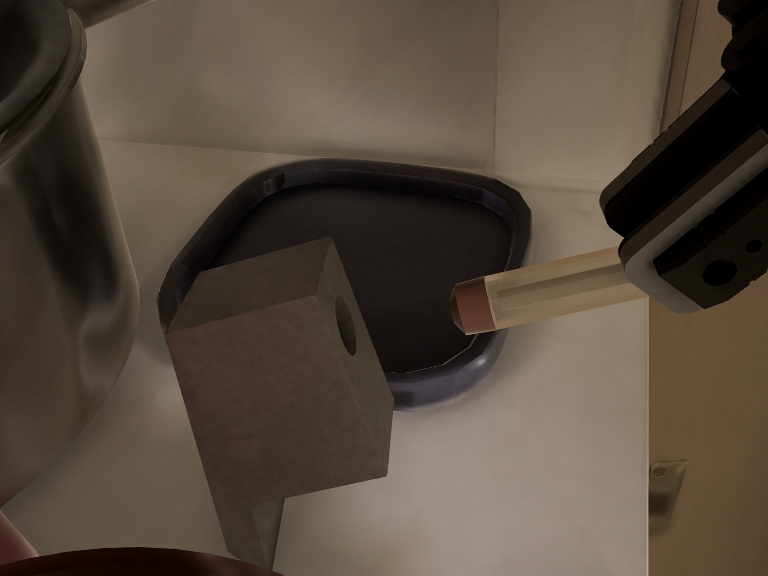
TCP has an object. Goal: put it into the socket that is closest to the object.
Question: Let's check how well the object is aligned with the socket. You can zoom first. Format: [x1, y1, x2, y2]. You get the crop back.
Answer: [220, 200, 580, 560]
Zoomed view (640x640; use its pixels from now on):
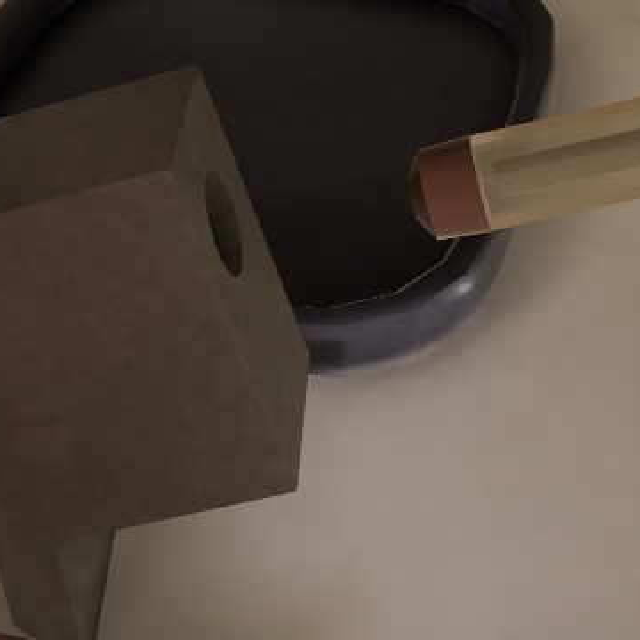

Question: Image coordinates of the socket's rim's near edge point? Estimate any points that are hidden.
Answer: (210,226)

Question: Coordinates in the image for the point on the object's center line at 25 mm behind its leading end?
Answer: (604,155)

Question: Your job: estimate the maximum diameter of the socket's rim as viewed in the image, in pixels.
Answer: 109 px

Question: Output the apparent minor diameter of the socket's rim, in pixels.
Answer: 27 px

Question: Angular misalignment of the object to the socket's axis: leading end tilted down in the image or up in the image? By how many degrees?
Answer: Up, 1 deg

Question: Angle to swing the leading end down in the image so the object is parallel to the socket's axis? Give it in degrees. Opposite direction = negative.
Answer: 1

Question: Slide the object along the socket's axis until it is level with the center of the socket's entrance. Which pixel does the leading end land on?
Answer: (232,243)

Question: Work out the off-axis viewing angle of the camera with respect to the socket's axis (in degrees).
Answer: 75 deg

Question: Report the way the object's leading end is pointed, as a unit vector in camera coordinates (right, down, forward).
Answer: [-0.96, 0.22, 0.17]

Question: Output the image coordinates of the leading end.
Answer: (413,198)

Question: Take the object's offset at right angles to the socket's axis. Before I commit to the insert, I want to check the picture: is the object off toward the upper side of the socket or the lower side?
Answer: It's off toward the lower side in the picture.

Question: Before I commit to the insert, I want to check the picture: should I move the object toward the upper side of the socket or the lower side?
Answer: Move it toward the upper side in the picture.

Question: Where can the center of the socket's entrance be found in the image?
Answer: (224,223)

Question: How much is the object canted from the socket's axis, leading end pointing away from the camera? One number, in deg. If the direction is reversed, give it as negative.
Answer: -2

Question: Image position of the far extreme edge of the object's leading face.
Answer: (416,196)

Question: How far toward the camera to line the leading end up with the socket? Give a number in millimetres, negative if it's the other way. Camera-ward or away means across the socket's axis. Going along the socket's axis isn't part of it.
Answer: 1.5

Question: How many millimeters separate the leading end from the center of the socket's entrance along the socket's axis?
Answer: 25.0 mm
